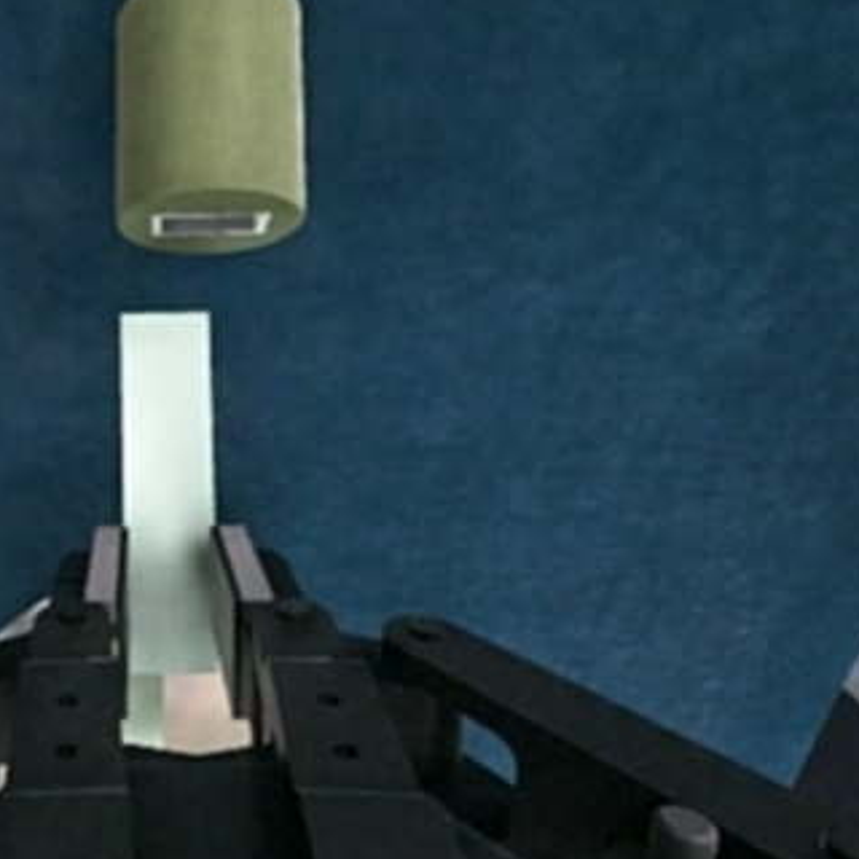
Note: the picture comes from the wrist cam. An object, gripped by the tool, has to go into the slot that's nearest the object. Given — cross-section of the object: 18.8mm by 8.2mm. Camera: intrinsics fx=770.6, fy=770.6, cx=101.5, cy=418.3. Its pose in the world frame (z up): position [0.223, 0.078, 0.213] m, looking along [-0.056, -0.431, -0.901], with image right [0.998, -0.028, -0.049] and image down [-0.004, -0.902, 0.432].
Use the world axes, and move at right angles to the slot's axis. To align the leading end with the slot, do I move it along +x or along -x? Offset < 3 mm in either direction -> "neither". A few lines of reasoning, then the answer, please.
Move right ≈ 10.1 mm, along [1.00, 0.03, 0.05]
Move farther from the camera ≈ -8.6 mm, along [0.05, -0.52, -0.85]
x: 10.1 × 1.0 + -8.6 × 0.05 = 9.7 mm
Answer: +x

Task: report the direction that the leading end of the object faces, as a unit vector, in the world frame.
[-0.01, 0.85, -0.53]

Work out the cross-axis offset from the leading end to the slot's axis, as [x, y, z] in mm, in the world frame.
[9.6, 4.8, 7.8]

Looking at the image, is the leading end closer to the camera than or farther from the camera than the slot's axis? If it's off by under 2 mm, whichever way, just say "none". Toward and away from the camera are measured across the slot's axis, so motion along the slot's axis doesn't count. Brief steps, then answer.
Leading end at [163, 317], slot at [209, 224]
Gap along the axis ≈ 17.9 mm
Pushed straight in, it lands at [163, 239]
Its miss has a component of 13.5 px farther from the camera
Scale that way ≈ 1.57 px/mm
Offset = 13.5 / 1.57 = 8.6 mm
Answer: farther

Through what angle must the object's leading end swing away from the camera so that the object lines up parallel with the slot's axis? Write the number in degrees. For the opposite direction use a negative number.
0

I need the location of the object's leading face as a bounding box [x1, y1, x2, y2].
[121, 312, 208, 323]

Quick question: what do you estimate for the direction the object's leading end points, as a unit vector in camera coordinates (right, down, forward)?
[-0.01, -0.99, 0.11]

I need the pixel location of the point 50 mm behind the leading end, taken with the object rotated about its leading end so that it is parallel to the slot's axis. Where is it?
[165, 545]

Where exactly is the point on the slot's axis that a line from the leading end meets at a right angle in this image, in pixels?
[210, 307]
